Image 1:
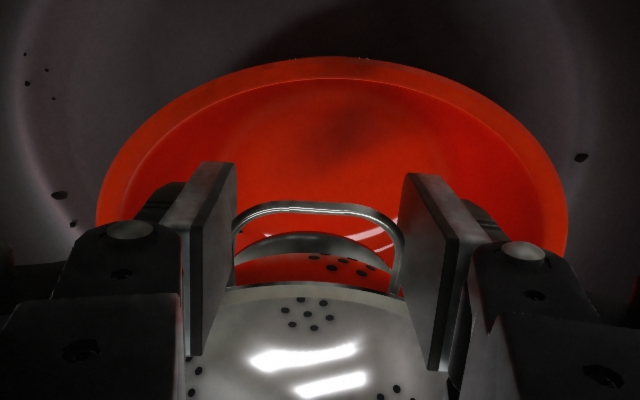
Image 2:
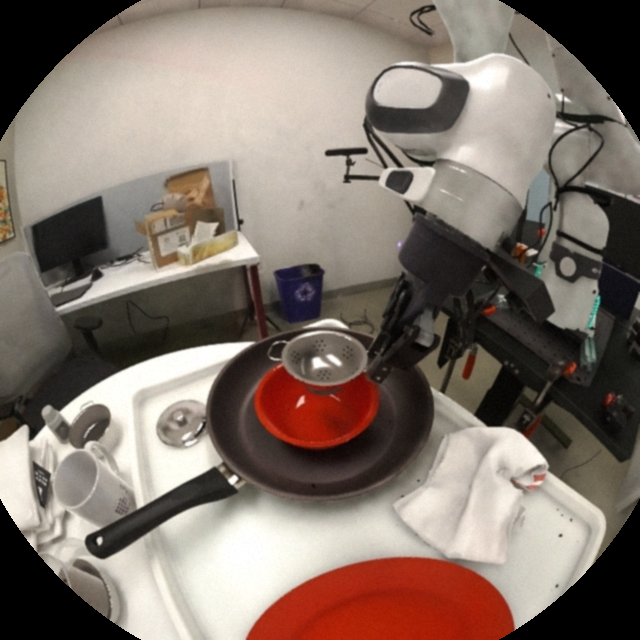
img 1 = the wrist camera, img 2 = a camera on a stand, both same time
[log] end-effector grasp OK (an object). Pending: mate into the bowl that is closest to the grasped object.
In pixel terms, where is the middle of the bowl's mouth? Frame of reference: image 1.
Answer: (330, 269)
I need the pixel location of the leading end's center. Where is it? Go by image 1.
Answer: (308, 296)
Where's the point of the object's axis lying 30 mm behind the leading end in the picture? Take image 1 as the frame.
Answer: (305, 380)
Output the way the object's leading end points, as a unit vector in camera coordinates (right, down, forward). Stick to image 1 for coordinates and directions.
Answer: [0.01, -0.63, 0.78]
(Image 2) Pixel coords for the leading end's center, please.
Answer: (324, 378)
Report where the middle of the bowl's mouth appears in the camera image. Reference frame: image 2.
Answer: (316, 392)
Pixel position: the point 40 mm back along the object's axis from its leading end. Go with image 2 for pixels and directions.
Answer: (324, 354)
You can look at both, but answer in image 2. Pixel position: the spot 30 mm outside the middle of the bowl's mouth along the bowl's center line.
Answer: (315, 376)
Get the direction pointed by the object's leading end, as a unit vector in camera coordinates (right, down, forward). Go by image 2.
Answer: [0.00, 0.85, 0.52]
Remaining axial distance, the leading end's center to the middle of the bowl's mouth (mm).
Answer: 19.7 mm
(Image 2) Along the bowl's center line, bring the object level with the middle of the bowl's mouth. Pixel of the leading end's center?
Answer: (324, 389)
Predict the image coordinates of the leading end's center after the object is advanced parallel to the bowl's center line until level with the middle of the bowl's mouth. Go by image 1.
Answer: (309, 251)
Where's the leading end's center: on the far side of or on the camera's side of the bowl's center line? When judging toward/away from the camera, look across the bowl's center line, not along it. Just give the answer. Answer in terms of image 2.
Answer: far side
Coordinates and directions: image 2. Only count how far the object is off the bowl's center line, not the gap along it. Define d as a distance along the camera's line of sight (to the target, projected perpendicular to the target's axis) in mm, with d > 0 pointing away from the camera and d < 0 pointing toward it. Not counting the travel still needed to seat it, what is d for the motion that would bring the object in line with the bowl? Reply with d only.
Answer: -5.6
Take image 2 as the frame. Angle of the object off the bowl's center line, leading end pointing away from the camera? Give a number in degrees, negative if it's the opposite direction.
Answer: +1
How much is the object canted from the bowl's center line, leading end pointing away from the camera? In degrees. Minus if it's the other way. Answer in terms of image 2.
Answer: +1
